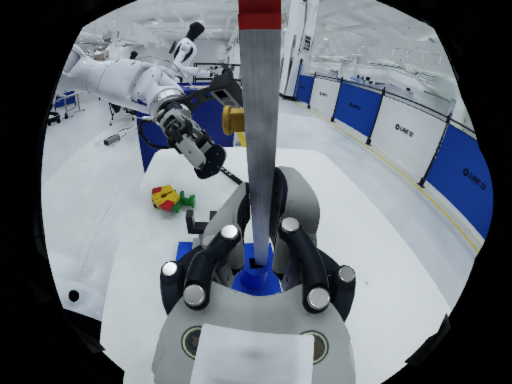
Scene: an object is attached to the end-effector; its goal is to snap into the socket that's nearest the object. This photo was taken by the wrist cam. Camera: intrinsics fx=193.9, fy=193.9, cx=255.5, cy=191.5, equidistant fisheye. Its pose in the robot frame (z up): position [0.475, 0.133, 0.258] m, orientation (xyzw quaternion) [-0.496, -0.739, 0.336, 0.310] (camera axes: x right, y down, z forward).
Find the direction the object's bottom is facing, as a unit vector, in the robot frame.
[-0.30, 0.05, -0.95]
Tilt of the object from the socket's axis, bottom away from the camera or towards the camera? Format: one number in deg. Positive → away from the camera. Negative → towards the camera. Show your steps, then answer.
Bottom at x=261, y=259
50 mm back along its center line: x=261, y=244
If it were straight, that would be at x=267, y=233
The difference has a component of 10.6 px towards the camera
At about 0.72 px/mm, that's 10.6 / 0.72 = 14.7 mm
Its tail end leans asin(14.7 / 50) = 17° that way, so its bottom points away from the camera
=> 17
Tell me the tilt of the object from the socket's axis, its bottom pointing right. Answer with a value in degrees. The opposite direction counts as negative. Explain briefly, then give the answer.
Bottom at x=261, y=259
50 mm back along its center line: x=261, y=244
If it were straight, that would be at x=267, y=233
The difference has a component of 4.0 px left
At about 0.96 px/mm, that's 4.0 / 0.96 = 4.2 mm
Its tail end leans asin(4.2 / 50) = 5° that way, so its bottom points right
=> 5
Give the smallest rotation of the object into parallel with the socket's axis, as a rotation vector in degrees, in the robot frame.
[-3, -18, 0]
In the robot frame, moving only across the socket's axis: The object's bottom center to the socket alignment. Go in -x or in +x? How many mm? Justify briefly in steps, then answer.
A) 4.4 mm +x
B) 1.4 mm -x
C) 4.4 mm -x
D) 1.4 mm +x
Move right ≈ -5.4 mm, along [-0.11, 0.99, 0.00]
Move away from the camera ≈ -3.8 mm, along [-0.99, -0.11, 0.00]
x: -5.4 × -0.11 + -3.8 × -0.99 = 4.4 mm
=> A
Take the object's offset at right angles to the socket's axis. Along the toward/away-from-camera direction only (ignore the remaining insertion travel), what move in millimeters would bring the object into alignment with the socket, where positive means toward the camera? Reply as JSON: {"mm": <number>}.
{"mm": 3.8}
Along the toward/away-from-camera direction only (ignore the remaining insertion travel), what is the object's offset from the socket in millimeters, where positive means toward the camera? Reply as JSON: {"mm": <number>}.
{"mm": -3.8}
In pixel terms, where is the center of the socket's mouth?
x=255, y=263
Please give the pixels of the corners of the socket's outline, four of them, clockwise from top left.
x=249, y=258, x=261, y=257, x=262, y=267, x=250, y=268
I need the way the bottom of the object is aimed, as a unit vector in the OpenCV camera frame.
[0.02, 0.62, 0.78]
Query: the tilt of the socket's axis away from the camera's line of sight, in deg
34°
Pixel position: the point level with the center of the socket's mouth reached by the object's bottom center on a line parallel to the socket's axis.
x=260, y=261
